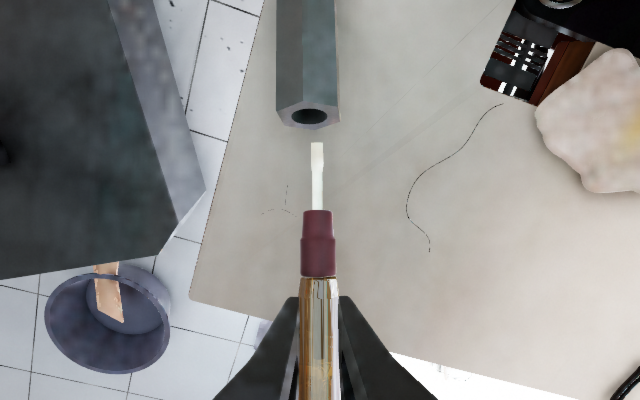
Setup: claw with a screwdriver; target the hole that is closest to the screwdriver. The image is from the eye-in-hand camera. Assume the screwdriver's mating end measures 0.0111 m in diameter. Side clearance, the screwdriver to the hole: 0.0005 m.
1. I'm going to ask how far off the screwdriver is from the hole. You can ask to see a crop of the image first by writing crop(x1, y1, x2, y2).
crop(180, 0, 440, 260)
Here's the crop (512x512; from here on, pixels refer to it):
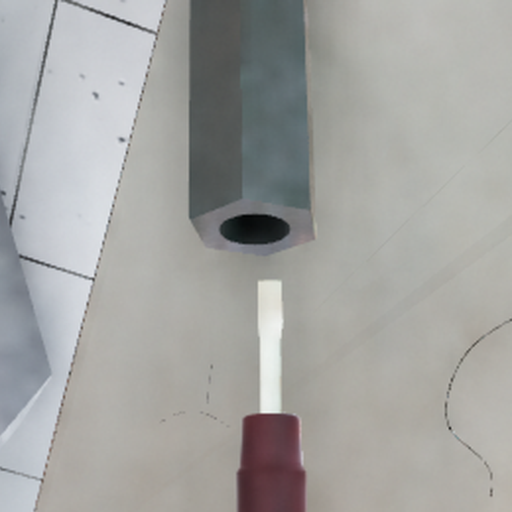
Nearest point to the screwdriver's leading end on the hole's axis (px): (255, 288)
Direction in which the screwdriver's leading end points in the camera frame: [-0.01, -0.99, 0.13]
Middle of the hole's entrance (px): (254, 230)
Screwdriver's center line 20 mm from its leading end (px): (270, 403)
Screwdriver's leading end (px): (269, 281)
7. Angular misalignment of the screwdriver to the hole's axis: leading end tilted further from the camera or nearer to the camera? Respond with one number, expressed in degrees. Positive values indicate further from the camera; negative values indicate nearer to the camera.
-5
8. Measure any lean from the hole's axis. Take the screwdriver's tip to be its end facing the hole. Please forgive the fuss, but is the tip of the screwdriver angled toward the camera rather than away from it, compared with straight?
Yes
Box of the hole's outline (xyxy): [218, 213, 290, 245]
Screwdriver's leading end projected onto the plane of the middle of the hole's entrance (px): (268, 221)
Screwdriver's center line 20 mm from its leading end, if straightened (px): (271, 401)
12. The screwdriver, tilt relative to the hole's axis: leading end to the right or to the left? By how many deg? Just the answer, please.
0°
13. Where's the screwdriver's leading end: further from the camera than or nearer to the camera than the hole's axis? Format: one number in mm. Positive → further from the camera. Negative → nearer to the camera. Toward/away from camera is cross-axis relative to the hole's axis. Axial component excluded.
-3
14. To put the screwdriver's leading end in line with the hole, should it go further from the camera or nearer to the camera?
Further
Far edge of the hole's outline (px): (255, 244)
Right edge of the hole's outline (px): (290, 229)
